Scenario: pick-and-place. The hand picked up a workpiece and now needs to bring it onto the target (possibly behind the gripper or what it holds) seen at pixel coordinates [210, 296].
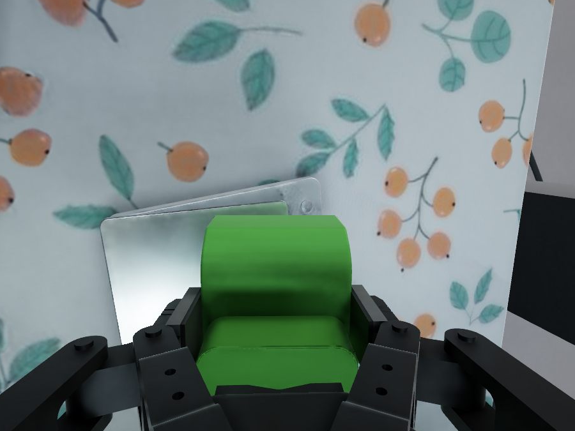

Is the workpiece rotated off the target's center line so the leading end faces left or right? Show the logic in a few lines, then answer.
Leading end at (275, 273)
50 mm back along its center line: (276, 324)
If it were straight, that would be at (308, 320)
The difference has a component of 30.9 px left
At about 2.62 px/mm, that's 30.9 / 2.62 = 11.8 mm
Its tail end leans asin(11.8 / 50) = 14° that way, so its leading end points right
Answer: right

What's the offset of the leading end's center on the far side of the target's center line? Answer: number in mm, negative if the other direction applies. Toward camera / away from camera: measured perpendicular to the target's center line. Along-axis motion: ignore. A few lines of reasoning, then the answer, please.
Leading end at (275, 273), target at (210, 296)
Gap along the axis ≈ 14.5 mm
Pushed straight on, it lands at (269, 263)
Its miss has a component of 6.4 px closer to the camera
Scale that way ≈ 1.66 px/mm
Offset = 6.4 / 1.66 = 3.9 mm
Answer: -3.9

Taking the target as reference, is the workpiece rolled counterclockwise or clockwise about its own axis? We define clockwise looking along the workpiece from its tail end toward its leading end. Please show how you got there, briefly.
Across its leading end, its midline runs from (216, 273) to (334, 272)
Matched to the target, that would run from (216, 278) to (334, 268)
So it's rolled about 5° clockwise
Answer: clockwise
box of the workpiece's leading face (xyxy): [214, 214, 336, 328]
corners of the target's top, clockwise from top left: (96, 219), (288, 195), (300, 358), (130, 401)
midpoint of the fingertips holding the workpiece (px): (276, 308)
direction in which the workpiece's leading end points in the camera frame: [-0.02, -0.18, 0.98]
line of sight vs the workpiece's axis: 22 degrees
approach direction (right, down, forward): [-0.27, -0.16, 0.95]
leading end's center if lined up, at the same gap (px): (212, 309)
